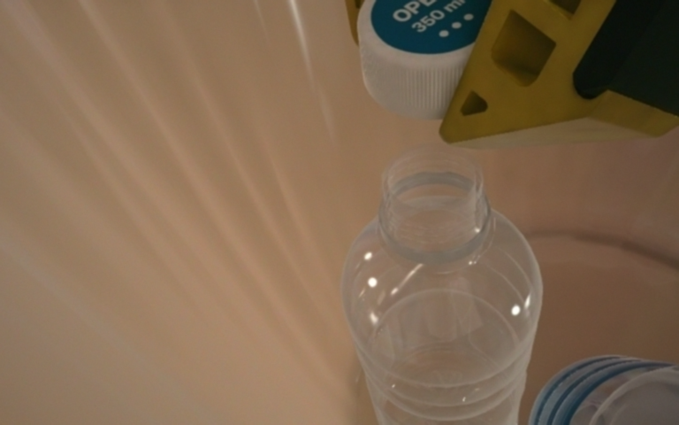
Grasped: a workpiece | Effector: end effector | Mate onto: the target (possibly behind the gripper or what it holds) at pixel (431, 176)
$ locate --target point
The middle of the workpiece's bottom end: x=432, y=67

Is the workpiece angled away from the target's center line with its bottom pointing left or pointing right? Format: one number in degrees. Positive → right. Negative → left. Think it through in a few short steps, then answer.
Bottom at x=432, y=67
10 mm back along its center line: x=432, y=30
If it were straight, that would be at x=430, y=25
The difference has a component of 1.8 px right
At about 5.03 px/mm, that's 1.8 / 5.03 = 0.4 mm
Its upper end leans asin(0.4 / 10) = 2° that way, so its bottom points left
So: -2
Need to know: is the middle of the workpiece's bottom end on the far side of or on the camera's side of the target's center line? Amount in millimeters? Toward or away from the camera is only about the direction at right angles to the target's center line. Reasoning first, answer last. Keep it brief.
Bottom at x=432, y=67, target at x=431, y=176
Gap along the axis ≈ 30.8 mm
Pushed straight on, it lands at x=438, y=168
Its miss has a component of 7.2 px away from the camera
Scale that way ≈ 2.77 px/mm
Offset = 7.2 / 2.77 = 2.6 mm
So: 2.6 mm to the far side
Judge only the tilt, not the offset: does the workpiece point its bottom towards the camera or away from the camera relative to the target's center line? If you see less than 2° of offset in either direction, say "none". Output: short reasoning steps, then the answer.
If it were straight, the workpiece would be seen about 55° from end-on
It's seen about 47° from end-on
Its upper end leans 55 - 47 = 8° towards the camera, so its bottom points away from the camera
So: Away
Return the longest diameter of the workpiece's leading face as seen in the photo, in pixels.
143
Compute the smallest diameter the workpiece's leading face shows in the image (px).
99
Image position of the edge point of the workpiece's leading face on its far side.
x=430, y=20
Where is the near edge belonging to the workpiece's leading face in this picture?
x=435, y=120
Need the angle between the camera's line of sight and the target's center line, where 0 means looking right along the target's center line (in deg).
44
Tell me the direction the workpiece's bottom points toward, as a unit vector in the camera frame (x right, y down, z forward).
[0.14, 0.53, 0.83]
